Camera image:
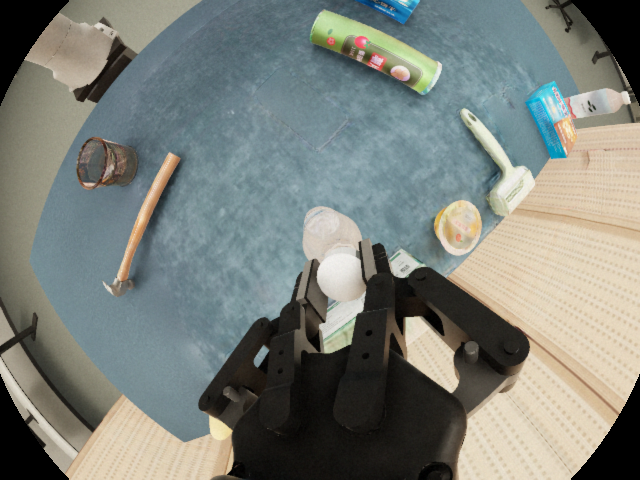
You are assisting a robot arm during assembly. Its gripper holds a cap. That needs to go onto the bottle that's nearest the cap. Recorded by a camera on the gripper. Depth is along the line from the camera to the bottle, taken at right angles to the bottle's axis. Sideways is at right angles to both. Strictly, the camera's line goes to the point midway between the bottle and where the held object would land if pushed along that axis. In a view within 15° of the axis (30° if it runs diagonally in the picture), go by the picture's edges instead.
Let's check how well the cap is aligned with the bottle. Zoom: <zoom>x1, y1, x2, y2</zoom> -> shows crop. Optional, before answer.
<zoom>310, 240, 410, 340</zoom>
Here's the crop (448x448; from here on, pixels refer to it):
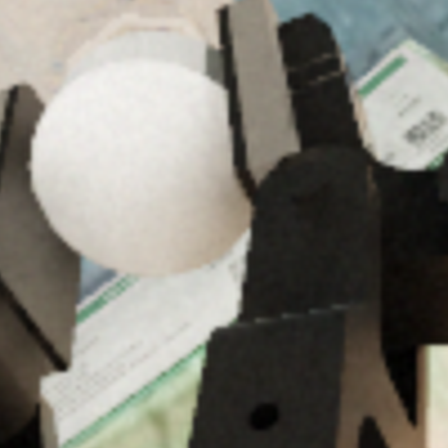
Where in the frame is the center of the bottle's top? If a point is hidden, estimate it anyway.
[145, 94]
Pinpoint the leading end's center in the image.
[158, 135]
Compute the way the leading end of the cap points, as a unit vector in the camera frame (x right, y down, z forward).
[0.22, -0.25, 0.94]
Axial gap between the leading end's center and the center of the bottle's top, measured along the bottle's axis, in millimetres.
8 mm
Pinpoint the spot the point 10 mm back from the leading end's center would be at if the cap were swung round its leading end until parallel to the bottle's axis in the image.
[170, 159]
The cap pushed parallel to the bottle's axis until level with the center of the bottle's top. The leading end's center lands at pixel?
[149, 118]
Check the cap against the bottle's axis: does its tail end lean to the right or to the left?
left
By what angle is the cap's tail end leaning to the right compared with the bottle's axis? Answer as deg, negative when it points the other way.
-15.6
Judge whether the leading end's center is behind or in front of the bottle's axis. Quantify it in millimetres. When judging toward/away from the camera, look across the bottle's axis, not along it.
4 mm behind
